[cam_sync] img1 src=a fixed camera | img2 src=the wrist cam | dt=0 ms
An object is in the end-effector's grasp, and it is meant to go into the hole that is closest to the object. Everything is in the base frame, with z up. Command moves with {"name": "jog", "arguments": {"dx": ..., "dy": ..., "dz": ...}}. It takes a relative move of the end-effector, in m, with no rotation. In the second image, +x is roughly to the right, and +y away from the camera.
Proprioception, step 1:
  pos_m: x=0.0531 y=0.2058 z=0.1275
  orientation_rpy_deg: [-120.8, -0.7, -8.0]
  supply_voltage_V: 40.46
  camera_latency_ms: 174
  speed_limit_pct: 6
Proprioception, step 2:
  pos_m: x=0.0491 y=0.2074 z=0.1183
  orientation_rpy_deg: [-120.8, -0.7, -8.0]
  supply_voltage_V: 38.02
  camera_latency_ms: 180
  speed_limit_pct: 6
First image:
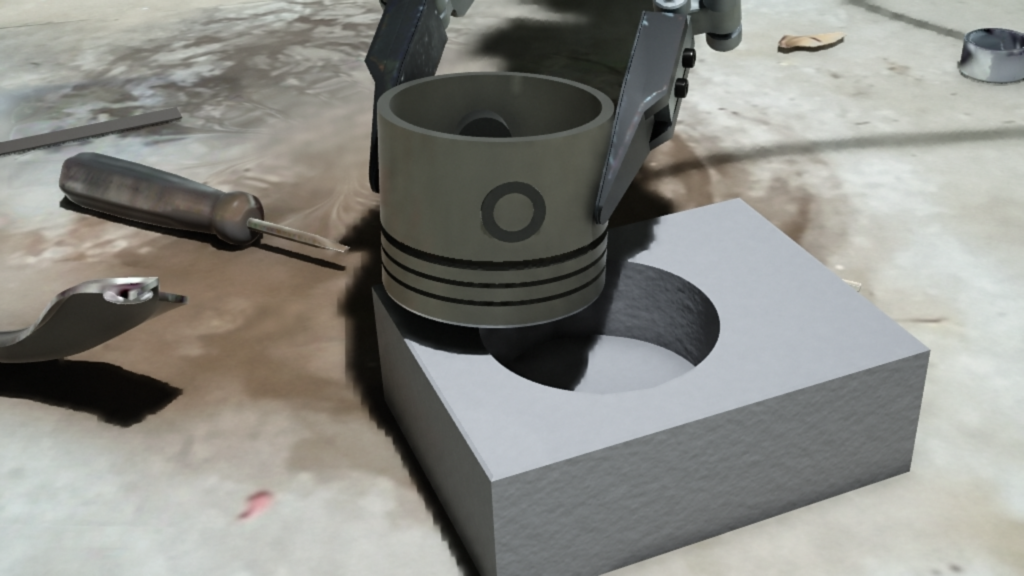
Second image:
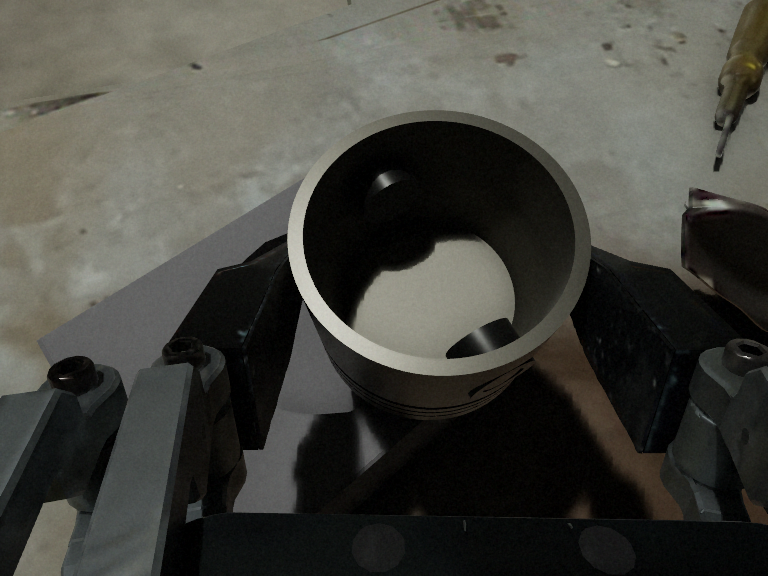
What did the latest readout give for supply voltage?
38.02 V
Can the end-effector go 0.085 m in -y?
{"name": "jog", "arguments": {"dx": 0.0000, "dy": -0.0850, "dz": 0.0000}}
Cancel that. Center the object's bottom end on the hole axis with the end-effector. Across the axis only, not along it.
{"name": "jog", "arguments": {"dx": -0.0302, "dy": 0.0083, "dz": 0.0000}}
